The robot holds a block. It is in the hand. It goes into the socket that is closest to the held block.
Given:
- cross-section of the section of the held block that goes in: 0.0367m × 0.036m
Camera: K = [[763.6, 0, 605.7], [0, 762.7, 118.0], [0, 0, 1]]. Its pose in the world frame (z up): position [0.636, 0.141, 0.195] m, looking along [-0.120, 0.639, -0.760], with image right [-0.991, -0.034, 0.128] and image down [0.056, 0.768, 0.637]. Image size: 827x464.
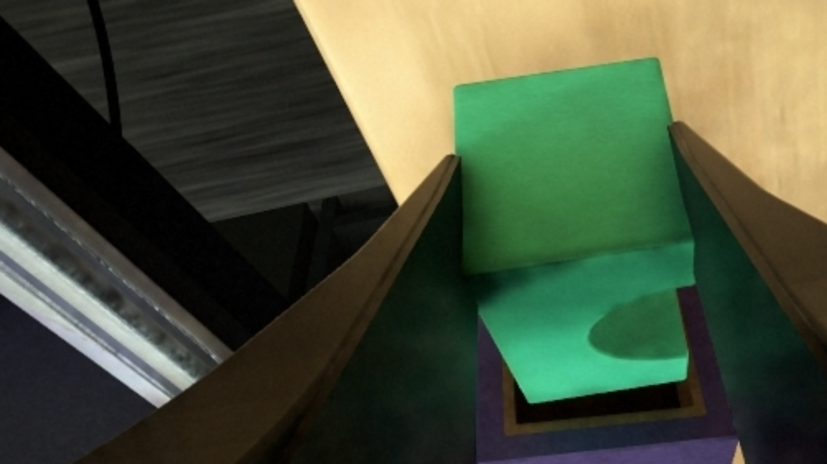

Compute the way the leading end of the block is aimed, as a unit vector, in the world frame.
[-0.12, 0.96, -0.26]

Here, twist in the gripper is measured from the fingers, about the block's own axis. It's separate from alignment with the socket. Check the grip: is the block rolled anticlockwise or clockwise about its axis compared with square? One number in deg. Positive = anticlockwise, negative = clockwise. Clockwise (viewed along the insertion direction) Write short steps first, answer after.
Across its leading end, its midline runs from [522, 328] to [672, 305]
Square in the fingers, that would run from [522, 327] to [672, 306]
So it's rolled about 0°
=> 0

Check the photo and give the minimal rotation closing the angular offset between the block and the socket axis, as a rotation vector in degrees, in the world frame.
[15, 0, -7]

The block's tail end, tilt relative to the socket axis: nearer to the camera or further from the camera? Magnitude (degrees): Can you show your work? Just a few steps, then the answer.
Leading end at [597, 316]
50 mm back along its center line: [580, 224]
If it were straight, that would be at [604, 166]
The difference has a component of 51.0 px nearer to the camera
At about 3.69 px/mm, that's 51.0 / 3.69 = 13.8 mm
Its tail end leans asin(13.8 / 50) = 16° that way, so its leading end points further from the camera
=> Nearer, 16°

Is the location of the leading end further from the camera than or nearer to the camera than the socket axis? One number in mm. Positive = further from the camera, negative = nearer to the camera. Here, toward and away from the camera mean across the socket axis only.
-0.2

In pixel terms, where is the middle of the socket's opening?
[595, 339]

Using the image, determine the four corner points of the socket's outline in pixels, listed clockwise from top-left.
[509, 280], [662, 268], [694, 406], [515, 424]

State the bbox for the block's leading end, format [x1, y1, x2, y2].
[517, 238, 687, 404]

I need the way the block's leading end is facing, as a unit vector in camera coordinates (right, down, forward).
[0.06, 0.56, 0.82]

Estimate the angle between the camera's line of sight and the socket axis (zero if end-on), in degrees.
34°

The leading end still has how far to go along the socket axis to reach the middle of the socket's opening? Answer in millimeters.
9.5 mm

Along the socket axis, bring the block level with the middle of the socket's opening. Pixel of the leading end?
[596, 339]

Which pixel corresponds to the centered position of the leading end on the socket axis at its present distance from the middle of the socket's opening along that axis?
[596, 316]
